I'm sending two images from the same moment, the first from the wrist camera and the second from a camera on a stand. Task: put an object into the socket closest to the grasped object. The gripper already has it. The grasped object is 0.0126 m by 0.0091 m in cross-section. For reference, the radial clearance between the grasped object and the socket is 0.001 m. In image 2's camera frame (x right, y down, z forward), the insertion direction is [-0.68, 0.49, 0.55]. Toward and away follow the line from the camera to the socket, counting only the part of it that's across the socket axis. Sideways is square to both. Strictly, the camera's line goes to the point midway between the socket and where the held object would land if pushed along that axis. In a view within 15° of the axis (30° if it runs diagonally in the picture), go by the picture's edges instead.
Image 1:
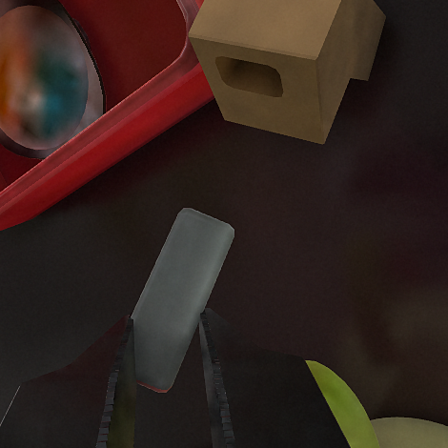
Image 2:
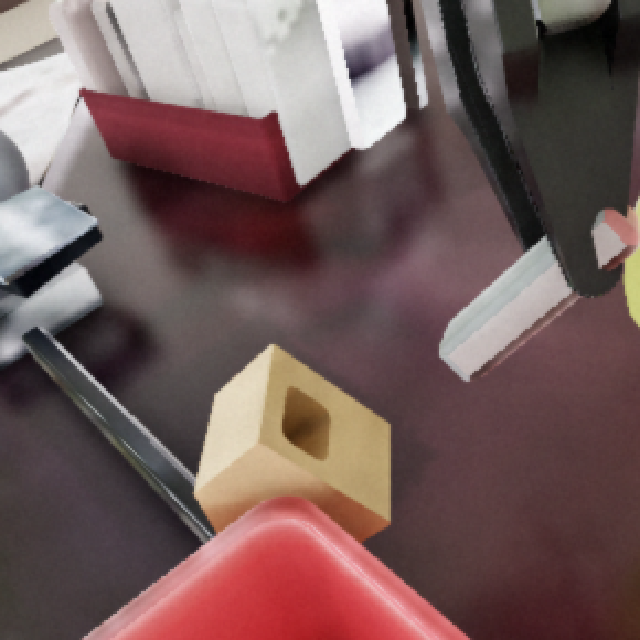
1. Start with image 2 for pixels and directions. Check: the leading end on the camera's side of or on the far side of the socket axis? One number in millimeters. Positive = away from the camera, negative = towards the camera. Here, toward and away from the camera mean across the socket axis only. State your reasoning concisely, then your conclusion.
Image 2: leading end at [456, 357], socket at [307, 423]
Image 1: leading end at [209, 219], socket at [249, 77]
Let g be the gap along the axis, d the offset away from image 2's camera, and s the offset downward in image 2
s ≈ 6.7 mm
In image 2 it looks 27.6 mm out along the axis: 0.82 g + 0.58 d - 0.02 s = 27.6
In image 1 it looks 4.5 mm across the axis (right is positive): 0.99 d - 0.15 s = 4.5
Solving: g = 29.9 mm, d = 5.6 mm
Answer: 5.6
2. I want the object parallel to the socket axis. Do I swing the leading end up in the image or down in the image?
up
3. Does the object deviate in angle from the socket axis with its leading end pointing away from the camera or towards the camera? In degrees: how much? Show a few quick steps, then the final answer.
Leading end at [456, 357]
30 mm back along its center line: [593, 238]
If it were straight, that would be at [603, 249]
The difference has a component of 0.7 px towards the camera
At about 1.38 px/mm, that's 0.7 / 1.38 = 0.5 mm
Its rear end leans asin(0.5 / 30) = 1° that way, so its leading end points away from the camera
Answer: 1° away
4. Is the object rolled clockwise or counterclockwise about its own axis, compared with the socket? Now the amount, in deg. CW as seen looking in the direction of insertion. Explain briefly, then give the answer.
Across its leading end, its midline runs from [438, 340] to [473, 373]
Matched to the socket, that would run from [437, 344] to [474, 369]
So it's rolled about 19° clockwise
Answer: 19° clockwise
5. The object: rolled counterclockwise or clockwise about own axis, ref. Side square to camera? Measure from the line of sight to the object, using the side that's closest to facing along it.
counterclockwise
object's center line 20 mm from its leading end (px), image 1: [171, 306]
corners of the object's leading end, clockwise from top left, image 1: [183, 202], [238, 225], [232, 235], [182, 214]
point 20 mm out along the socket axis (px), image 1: [212, 159]
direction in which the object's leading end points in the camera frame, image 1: [0.38, -0.88, 0.28]
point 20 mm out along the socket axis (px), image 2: [380, 365]
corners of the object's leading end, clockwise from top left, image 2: [444, 325], [478, 358], [468, 390], [431, 355]
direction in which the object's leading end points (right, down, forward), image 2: [-0.62, 0.54, 0.57]
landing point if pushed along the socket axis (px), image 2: [341, 441]
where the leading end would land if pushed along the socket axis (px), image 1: [260, 101]
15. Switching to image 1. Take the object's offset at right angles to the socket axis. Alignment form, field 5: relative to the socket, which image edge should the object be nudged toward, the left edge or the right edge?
Left edge
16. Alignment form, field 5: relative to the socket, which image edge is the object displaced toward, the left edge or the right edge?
Right edge
